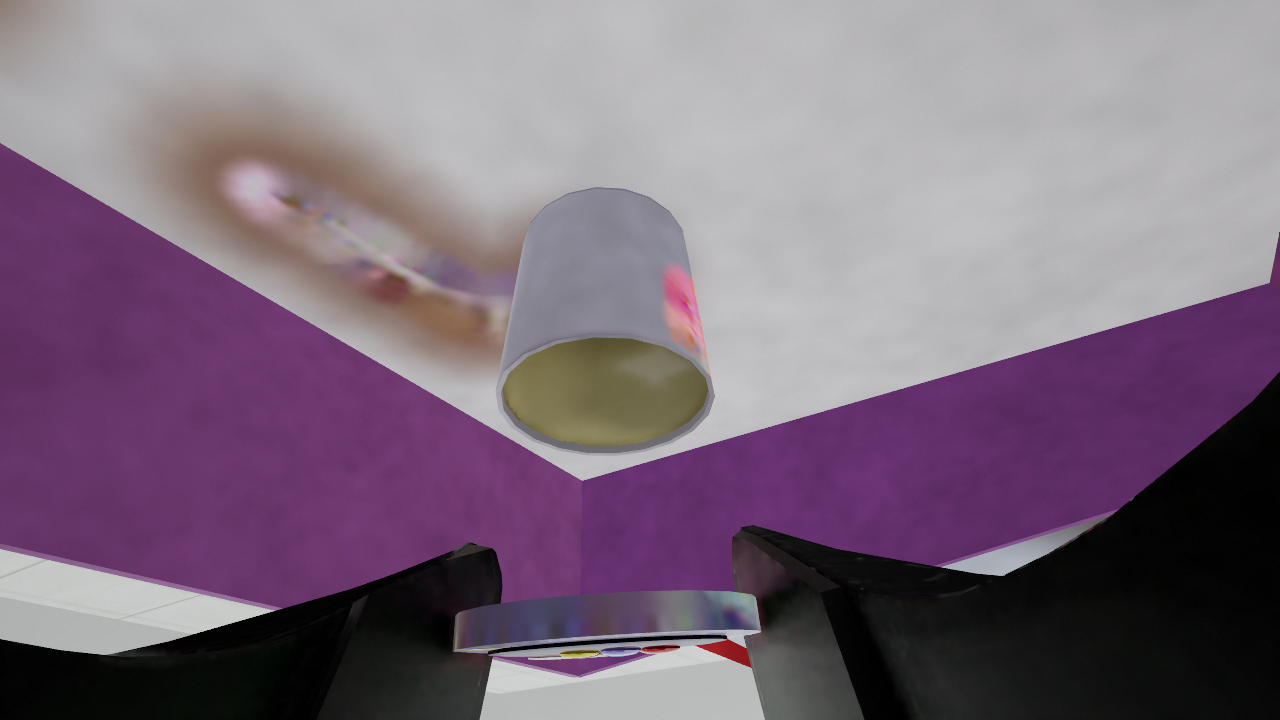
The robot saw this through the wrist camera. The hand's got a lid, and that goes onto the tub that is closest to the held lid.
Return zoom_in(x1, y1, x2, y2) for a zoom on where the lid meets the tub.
zoom_in(450, 280, 890, 720)
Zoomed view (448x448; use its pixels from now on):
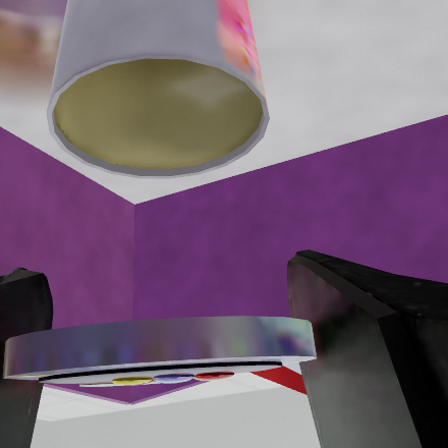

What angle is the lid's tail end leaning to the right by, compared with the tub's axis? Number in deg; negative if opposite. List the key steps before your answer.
Leading end at (161, 335)
10 mm back along its center line: (163, 406)
If it were straight, that would be at (161, 405)
The difference has a component of 2.0 px to the right
At about 6.64 px/mm, that's 2.0 / 6.64 = 0.3 mm
Its tail end leans asin(0.3 / 10) = 2° that way, so its leading end points to the left
So: +2

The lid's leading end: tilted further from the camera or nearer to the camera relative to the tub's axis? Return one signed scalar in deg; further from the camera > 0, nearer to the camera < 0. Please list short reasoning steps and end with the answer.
If it were straight, the lid would be seen about 75° from end-on
It's seen about 85° from end-on
Its tail end leans 85 - 75 = 10° further from the camera, so its leading end points nearer to the camera
So: -10
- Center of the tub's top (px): (159, 125)
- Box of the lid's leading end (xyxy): [5, 316, 310, 349]
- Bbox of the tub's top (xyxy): [88, 83, 228, 161]
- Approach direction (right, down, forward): [-0.04, -0.79, 0.61]
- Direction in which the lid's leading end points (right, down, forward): [-0.06, -0.89, 0.45]
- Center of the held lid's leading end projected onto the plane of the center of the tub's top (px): (159, 125)
